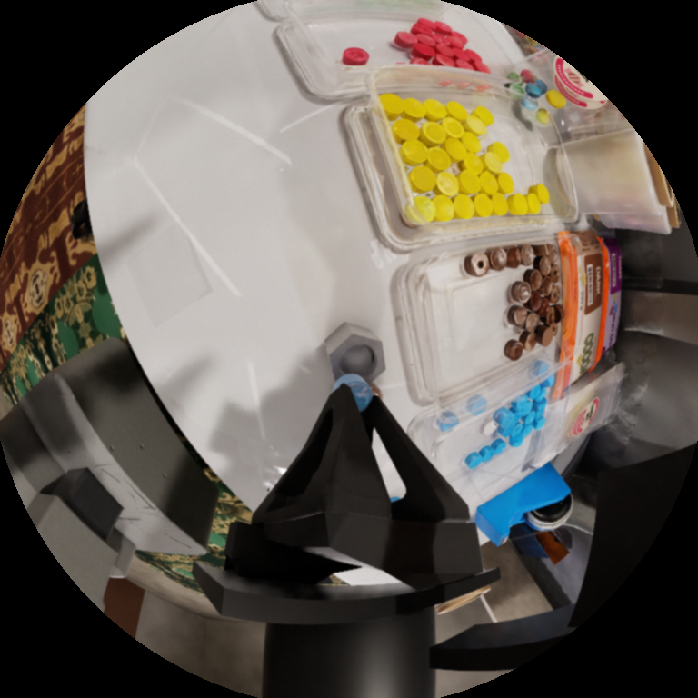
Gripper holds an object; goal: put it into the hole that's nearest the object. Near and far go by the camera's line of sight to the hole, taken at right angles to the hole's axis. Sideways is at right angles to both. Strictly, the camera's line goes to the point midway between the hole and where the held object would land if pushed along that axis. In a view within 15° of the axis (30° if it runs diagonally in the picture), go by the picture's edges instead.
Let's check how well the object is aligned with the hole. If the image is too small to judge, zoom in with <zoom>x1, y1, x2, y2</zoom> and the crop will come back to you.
<zoom>280, 320, 410, 450</zoom>
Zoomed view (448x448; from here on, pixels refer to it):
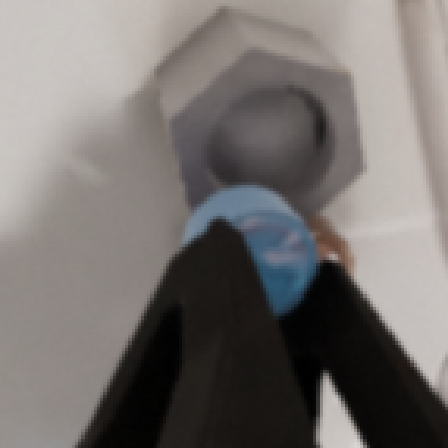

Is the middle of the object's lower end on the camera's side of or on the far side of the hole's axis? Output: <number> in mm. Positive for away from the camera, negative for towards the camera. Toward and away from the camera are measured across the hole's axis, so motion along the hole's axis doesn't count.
7.8

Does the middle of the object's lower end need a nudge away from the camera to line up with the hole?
no

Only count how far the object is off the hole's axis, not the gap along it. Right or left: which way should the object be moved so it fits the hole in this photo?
right

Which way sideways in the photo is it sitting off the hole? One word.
left

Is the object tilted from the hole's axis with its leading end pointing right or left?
left

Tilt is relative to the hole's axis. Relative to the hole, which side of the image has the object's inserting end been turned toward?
Left
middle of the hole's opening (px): (270, 147)
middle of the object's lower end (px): (239, 238)
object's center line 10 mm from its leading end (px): (256, 265)
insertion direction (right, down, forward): [-0.17, -0.32, 0.93]
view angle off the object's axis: 29.7°
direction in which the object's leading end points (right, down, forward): [-0.25, -0.28, 0.93]
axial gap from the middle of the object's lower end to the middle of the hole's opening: 10.1 mm
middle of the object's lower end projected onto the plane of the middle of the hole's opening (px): (229, 210)
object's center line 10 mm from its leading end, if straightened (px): (250, 268)
